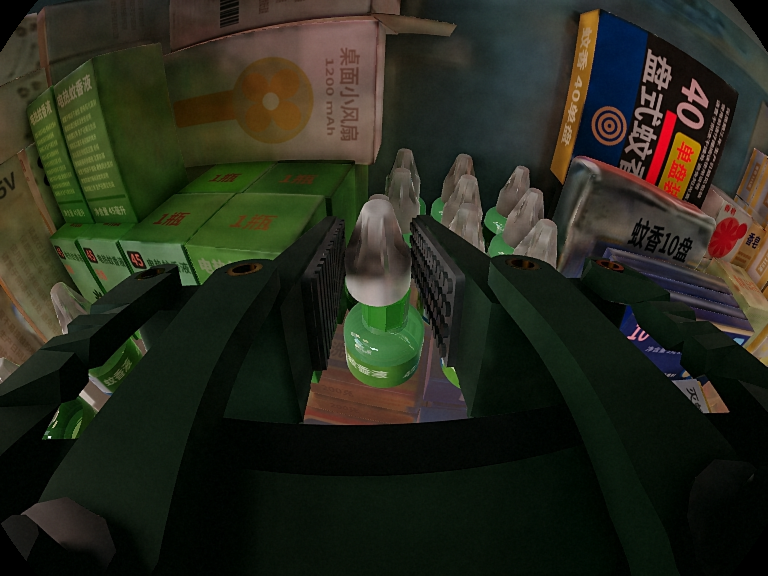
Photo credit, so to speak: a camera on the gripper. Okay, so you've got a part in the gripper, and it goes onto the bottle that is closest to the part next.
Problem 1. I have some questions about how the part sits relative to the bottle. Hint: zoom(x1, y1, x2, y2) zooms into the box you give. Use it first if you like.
zoom(300, 140, 470, 310)
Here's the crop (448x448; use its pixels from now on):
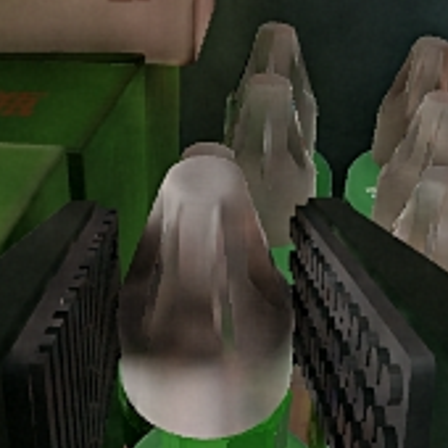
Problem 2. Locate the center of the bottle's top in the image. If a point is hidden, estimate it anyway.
(227, 392)
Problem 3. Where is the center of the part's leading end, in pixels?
(206, 369)
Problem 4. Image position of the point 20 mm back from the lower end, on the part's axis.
(205, 281)
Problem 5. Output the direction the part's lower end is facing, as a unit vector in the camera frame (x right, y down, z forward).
[-0.01, 0.60, 0.80]
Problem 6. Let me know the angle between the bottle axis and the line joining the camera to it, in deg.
47
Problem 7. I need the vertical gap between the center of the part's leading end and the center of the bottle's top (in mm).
5.2
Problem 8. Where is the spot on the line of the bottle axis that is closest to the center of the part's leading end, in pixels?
(228, 369)
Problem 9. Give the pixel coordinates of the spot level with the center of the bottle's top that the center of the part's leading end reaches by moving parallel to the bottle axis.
(205, 392)
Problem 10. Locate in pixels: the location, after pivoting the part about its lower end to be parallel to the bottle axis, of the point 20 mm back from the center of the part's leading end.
(208, 265)
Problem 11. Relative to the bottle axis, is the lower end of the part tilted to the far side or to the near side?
far side
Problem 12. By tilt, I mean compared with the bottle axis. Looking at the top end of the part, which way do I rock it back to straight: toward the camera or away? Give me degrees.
Away from the camera, 10°
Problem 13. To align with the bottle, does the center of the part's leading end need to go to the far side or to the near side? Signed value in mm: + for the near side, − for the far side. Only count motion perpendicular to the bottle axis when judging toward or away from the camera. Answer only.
-0.2
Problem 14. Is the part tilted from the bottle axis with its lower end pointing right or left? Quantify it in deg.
1° right
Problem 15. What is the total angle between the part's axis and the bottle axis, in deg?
10
